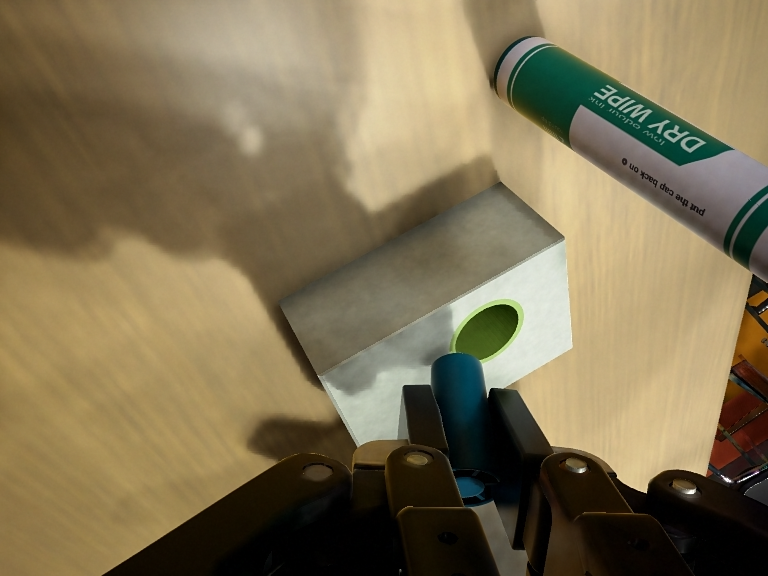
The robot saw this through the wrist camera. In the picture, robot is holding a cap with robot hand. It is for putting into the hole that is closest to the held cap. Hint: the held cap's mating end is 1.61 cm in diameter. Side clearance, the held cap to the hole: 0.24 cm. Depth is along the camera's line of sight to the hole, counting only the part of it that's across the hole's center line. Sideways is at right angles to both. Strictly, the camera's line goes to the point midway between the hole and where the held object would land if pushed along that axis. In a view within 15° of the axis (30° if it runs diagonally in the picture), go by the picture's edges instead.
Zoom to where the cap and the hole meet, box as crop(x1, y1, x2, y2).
crop(370, 206, 740, 576)
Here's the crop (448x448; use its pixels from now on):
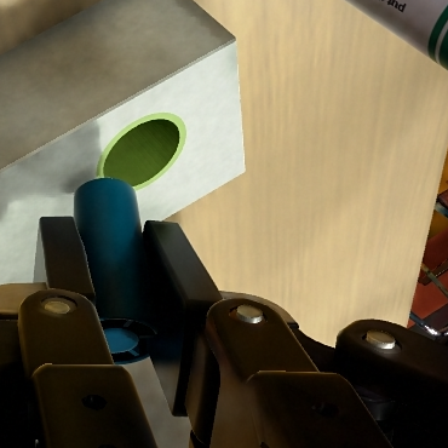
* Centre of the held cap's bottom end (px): (104, 196)
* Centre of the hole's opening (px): (142, 154)
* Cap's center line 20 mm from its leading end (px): (109, 273)
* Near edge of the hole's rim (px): (126, 132)
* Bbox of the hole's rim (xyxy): [103, 119, 179, 188]
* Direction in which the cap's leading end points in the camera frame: [0.03, -0.70, 0.72]
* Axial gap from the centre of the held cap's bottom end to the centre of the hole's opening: 7.5 mm
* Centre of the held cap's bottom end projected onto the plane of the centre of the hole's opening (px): (88, 174)
